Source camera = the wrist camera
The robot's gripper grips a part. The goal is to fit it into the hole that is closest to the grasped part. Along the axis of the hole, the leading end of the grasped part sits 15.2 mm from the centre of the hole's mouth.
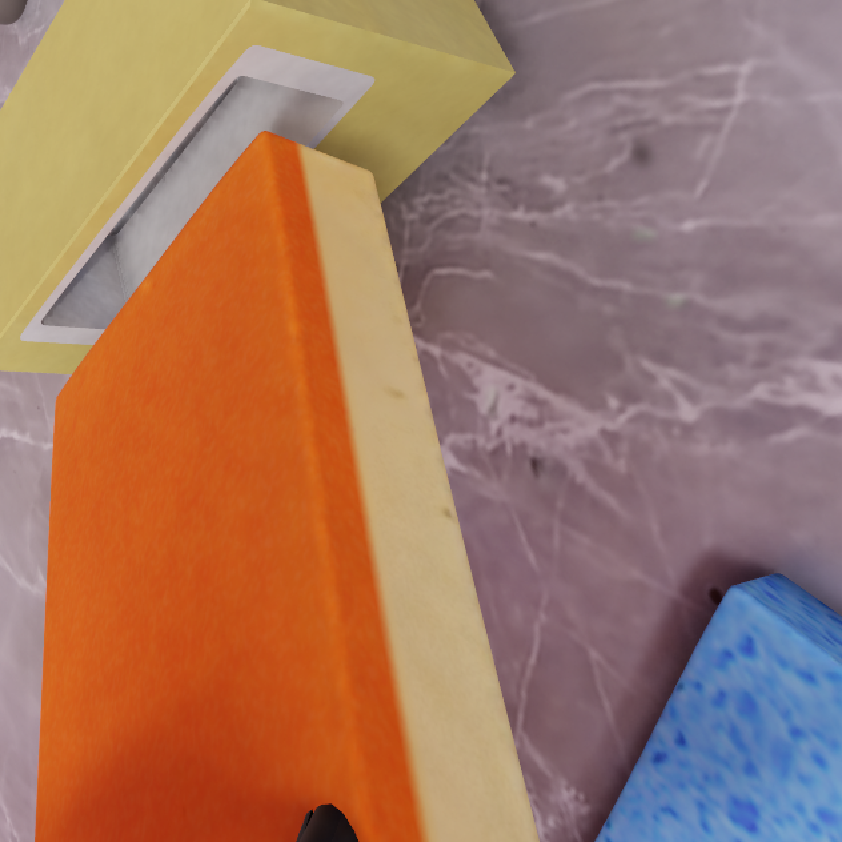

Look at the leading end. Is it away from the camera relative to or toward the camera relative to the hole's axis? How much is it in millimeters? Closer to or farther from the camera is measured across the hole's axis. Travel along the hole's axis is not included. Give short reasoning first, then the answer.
Leading end at (199, 291), hole at (177, 223)
Gap along the axis ≈ 15.2 mm
Pushed straight in, it lands at (178, 215)
Its miss has a component of 7.4 px toward the camera
Scale that way ≈ 3.19 px/mm
Offset = 7.4 / 3.19 = 2.3 mm
Answer: Toward, 2.3 mm
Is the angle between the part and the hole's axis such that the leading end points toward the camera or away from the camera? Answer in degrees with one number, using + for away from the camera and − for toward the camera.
12
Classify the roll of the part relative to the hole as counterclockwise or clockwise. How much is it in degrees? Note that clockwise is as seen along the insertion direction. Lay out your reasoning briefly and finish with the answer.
Across its leading end, its midline runs from (143, 272) to (252, 308)
Matched to the hole, that would run from (143, 273) to (252, 308)
So it's rolled about 0°
Answer: 0°
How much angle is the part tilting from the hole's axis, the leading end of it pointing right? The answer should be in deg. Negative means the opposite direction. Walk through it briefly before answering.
Leading end at (199, 291)
50 mm back along its center line: (224, 590)
If it were straight, that would be at (286, 607)
The difference has a component of 54.5 px left
At about 7.66 px/mm, that's 54.5 / 7.66 = 7.1 mm
Its back end leans asin(7.1 / 50) = 8° that way, so its leading end points right
Answer: 8
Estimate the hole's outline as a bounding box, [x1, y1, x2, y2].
[37, 73, 348, 332]
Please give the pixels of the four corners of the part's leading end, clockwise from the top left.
(258, 121), (377, 169), (154, 418), (53, 391)
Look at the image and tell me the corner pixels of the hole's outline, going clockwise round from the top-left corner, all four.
(233, 73), (348, 100), (137, 332), (37, 324)
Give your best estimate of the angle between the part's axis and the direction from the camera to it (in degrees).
49°
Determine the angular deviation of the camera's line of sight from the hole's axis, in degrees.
57°
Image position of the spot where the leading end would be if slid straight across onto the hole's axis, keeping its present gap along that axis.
(198, 298)
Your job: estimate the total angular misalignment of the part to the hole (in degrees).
15°
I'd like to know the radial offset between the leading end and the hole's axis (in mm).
2.4 mm
